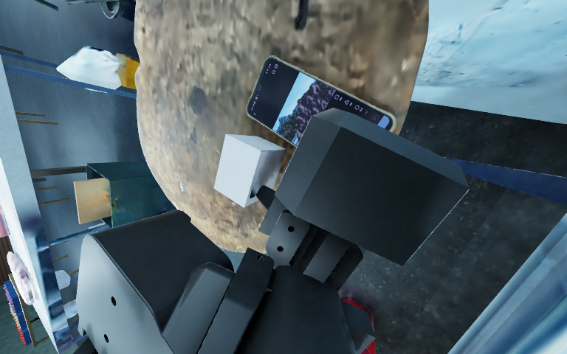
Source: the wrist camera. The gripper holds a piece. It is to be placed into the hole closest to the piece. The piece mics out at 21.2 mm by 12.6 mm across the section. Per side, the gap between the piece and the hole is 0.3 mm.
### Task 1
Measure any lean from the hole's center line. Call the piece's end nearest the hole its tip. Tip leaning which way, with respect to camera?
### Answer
Away from the camera.
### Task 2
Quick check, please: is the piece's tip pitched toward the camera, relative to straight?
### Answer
No
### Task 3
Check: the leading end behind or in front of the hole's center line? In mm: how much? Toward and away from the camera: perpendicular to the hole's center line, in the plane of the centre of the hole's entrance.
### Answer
Can't tell exactly from this view: probably between 4.0 mm in front and 7.0 mm behind. A closer look or another angle would help.
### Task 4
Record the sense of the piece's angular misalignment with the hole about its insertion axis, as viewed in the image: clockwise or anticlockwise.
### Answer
clockwise
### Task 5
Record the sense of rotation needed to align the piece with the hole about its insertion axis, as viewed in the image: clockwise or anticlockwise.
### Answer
anticlockwise
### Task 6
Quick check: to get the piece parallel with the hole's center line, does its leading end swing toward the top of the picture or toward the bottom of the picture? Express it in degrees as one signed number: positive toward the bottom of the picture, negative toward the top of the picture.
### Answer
8
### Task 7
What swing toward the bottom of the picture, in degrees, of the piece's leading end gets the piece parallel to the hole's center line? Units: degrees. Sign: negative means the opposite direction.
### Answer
8
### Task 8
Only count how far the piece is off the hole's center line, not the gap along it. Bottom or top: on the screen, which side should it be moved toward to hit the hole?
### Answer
bottom
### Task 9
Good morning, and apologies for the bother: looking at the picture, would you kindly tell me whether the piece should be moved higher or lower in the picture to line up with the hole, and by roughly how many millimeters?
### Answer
Lower, by 2.2 mm
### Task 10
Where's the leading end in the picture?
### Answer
[259, 190]
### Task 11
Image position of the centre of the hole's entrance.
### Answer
[254, 189]
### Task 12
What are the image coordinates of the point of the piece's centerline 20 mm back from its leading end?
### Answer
[271, 200]
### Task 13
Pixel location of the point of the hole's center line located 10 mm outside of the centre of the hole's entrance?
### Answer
[261, 193]
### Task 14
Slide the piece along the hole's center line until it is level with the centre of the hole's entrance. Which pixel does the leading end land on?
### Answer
[256, 188]
